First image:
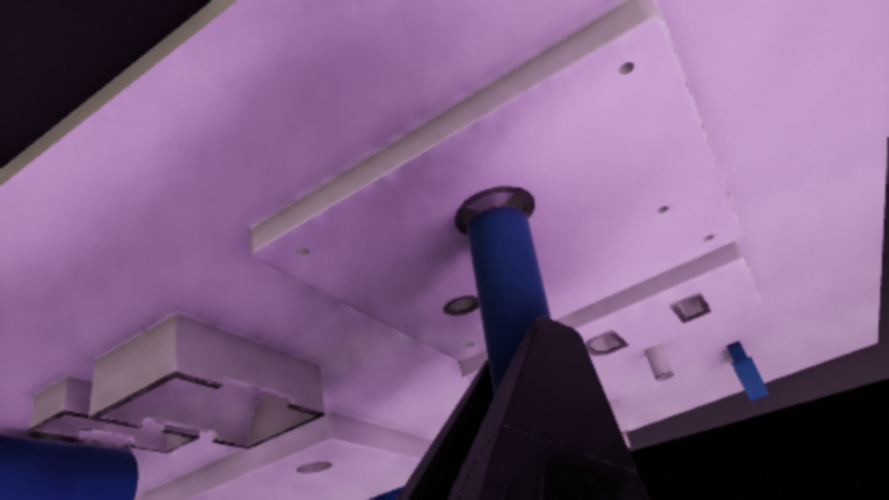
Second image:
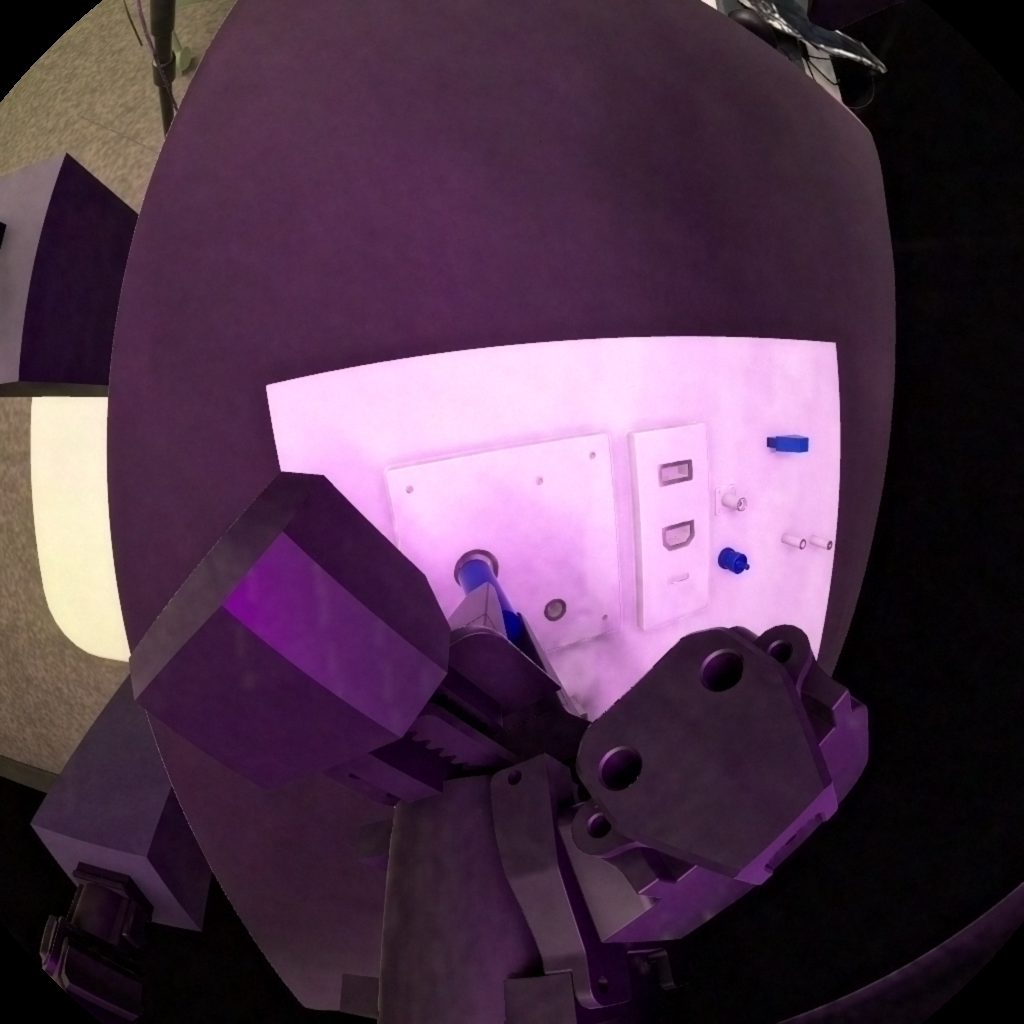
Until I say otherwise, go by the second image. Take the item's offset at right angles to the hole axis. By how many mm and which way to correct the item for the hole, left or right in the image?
2 mm right

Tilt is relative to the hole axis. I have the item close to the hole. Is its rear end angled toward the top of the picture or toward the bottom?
Bottom

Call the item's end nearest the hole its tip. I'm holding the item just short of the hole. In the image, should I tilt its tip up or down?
Down
